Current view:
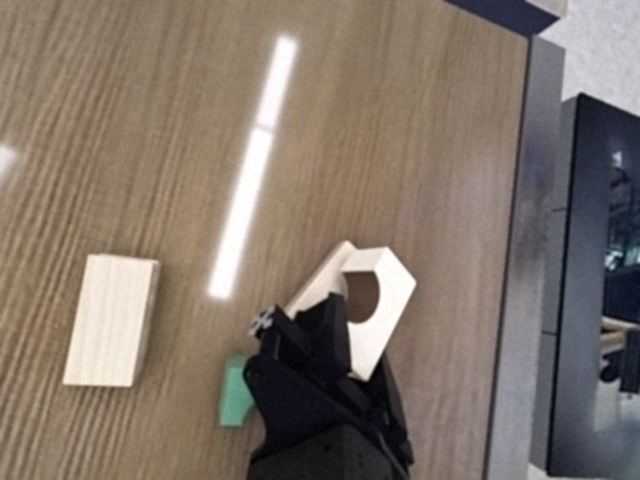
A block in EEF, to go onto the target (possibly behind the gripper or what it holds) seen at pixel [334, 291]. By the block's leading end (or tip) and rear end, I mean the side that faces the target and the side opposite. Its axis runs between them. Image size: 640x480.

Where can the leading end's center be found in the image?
[341, 308]
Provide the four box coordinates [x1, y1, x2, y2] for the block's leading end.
[295, 251, 379, 370]
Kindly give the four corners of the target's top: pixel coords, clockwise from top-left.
[347, 239], [379, 269], [321, 346], [284, 315]
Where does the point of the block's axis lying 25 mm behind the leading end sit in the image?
[373, 311]
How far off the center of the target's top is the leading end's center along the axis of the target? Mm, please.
12.9 mm
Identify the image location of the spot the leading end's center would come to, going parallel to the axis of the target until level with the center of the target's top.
[333, 305]
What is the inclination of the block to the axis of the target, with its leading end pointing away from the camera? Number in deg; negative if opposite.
-18
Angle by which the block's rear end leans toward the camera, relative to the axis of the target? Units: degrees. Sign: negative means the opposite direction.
-18
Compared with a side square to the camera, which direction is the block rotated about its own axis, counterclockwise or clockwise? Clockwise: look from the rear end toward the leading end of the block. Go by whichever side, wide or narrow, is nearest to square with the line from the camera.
Clockwise
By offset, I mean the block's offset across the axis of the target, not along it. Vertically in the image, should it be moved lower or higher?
Higher
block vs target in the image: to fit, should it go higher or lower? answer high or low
high
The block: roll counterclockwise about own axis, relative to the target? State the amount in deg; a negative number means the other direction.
0
